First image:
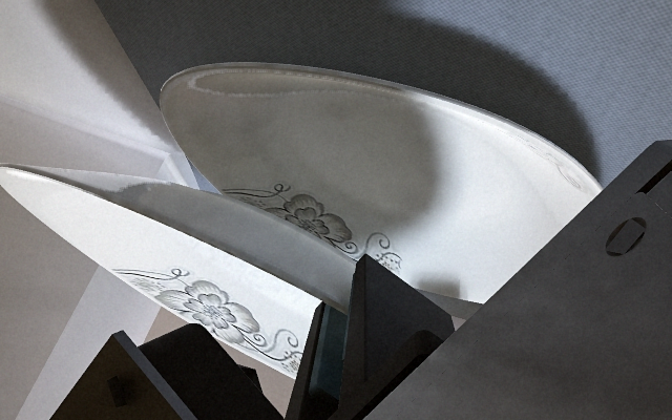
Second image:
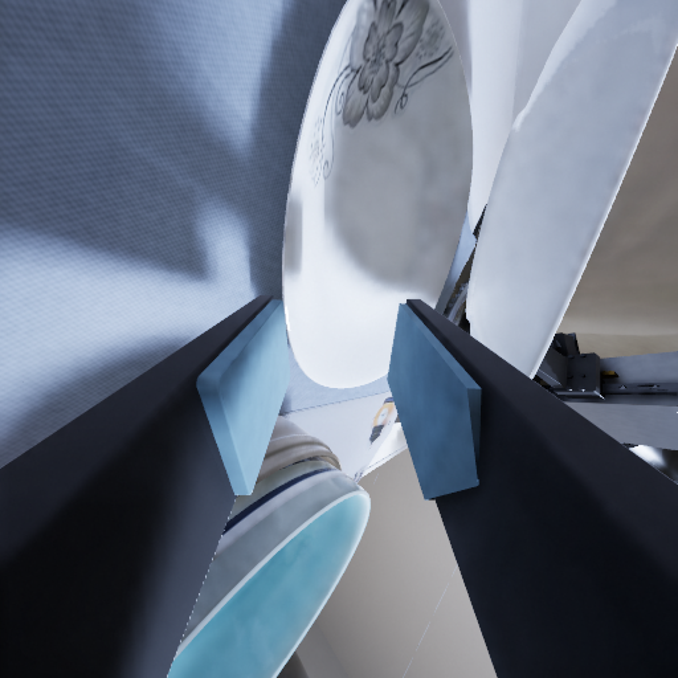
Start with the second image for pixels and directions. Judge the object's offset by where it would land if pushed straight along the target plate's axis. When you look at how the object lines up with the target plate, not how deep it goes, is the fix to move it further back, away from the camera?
No

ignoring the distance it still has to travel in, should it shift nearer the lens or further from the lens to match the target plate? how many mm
nearer the lens, 26.8 mm

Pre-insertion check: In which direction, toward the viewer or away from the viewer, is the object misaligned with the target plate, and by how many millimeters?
Away from the viewer, 26.8 mm

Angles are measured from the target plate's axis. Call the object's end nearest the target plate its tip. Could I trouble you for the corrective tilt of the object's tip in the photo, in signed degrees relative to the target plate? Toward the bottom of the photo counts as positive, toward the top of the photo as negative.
-4°

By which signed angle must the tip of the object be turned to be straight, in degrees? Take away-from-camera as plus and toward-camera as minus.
+4°

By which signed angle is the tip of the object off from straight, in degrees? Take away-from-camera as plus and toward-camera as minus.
-4°

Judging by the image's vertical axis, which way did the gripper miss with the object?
Up

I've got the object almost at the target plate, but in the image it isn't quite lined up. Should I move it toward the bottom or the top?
bottom
